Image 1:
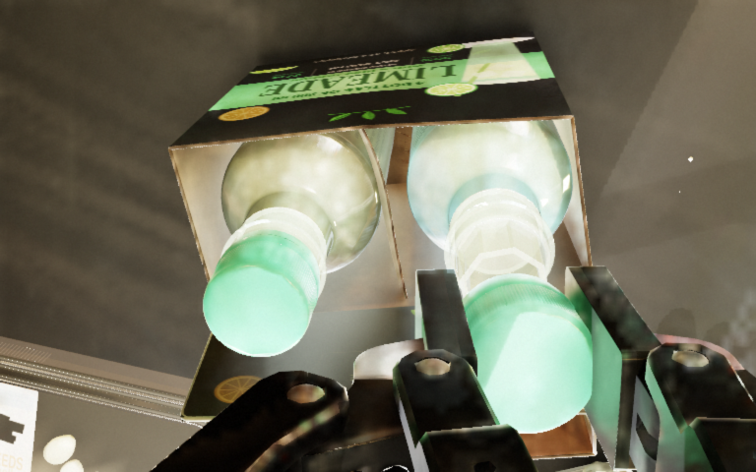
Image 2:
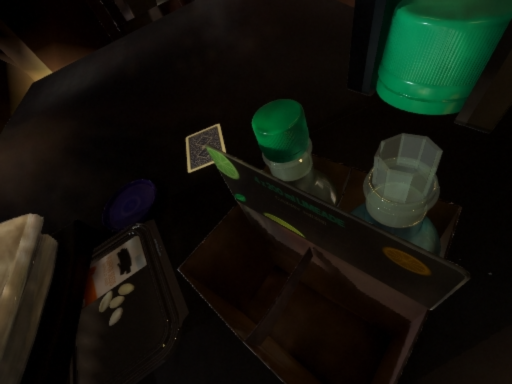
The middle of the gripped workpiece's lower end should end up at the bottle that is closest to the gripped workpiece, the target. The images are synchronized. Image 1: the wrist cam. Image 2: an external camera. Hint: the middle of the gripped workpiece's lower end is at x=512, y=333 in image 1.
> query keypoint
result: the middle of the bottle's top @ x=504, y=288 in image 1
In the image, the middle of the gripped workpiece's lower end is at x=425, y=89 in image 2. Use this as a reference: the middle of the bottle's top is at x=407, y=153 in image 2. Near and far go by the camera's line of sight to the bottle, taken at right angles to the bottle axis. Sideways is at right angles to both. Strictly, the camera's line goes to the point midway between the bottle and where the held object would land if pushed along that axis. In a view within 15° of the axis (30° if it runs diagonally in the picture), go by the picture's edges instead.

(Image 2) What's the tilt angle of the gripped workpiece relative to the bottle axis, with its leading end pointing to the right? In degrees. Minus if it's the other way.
-7

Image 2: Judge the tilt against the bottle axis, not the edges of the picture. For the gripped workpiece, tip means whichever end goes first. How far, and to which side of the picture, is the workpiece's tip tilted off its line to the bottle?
7° to the left

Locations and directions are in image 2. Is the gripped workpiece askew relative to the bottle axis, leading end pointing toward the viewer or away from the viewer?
toward

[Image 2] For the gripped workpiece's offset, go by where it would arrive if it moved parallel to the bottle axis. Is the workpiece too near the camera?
No
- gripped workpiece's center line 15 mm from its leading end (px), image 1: x=525, y=361
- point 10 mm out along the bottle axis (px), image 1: x=507, y=309
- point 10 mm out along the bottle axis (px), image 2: x=412, y=131
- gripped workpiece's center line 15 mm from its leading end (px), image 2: x=449, y=26
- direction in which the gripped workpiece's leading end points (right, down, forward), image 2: [0.14, 0.64, 0.76]
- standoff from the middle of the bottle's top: 23.7 mm
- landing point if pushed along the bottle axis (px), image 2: x=409, y=149
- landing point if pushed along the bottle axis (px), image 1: x=504, y=280

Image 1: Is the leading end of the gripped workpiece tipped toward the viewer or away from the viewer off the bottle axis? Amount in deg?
away, 9°

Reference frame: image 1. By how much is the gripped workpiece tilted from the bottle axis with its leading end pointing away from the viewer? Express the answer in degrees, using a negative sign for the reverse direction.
+9

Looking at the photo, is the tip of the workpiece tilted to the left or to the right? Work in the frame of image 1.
To the left.
